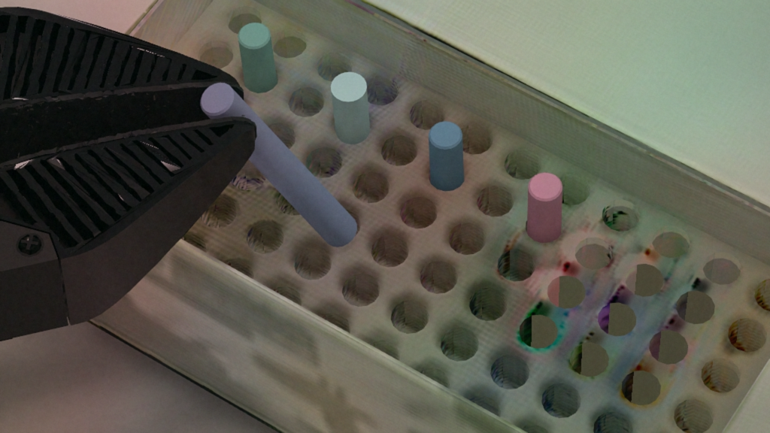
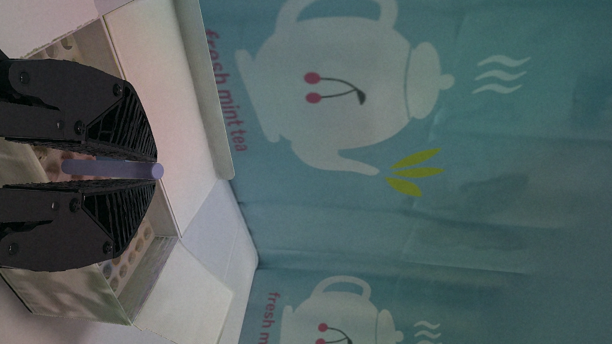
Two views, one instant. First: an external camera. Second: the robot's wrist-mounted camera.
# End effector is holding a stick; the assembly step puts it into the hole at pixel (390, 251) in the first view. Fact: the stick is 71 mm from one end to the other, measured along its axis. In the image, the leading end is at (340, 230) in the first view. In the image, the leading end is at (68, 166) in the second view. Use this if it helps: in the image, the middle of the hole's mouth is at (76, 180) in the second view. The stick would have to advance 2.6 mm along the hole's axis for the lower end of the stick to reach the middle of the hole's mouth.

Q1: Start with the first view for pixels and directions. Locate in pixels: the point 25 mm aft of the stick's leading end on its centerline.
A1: (299, 186)
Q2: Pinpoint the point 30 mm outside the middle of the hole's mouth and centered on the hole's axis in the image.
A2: (384, 182)
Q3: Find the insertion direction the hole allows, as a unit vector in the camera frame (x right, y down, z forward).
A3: [0.04, 0.52, 0.85]
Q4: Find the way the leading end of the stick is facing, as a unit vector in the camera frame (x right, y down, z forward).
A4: [0.36, 0.40, 0.84]
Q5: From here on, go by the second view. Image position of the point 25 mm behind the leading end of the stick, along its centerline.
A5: (97, 168)
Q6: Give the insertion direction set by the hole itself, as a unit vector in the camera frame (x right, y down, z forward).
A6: [-0.99, -0.05, 0.16]
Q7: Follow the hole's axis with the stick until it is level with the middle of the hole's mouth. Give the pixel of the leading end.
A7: (64, 166)
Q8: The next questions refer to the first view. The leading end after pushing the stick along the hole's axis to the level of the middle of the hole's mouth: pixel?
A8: (340, 236)
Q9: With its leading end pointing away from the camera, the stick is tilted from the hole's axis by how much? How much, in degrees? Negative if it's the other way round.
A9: 5
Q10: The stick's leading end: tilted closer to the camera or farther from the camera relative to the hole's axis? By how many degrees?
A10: 5° farther
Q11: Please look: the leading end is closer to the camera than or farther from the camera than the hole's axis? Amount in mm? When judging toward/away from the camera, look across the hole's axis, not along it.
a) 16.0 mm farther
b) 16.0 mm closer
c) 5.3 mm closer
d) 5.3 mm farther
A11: d
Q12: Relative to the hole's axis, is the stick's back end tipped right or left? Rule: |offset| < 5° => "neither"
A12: Left
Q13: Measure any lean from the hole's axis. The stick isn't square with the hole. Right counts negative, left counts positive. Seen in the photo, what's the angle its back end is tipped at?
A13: 19°
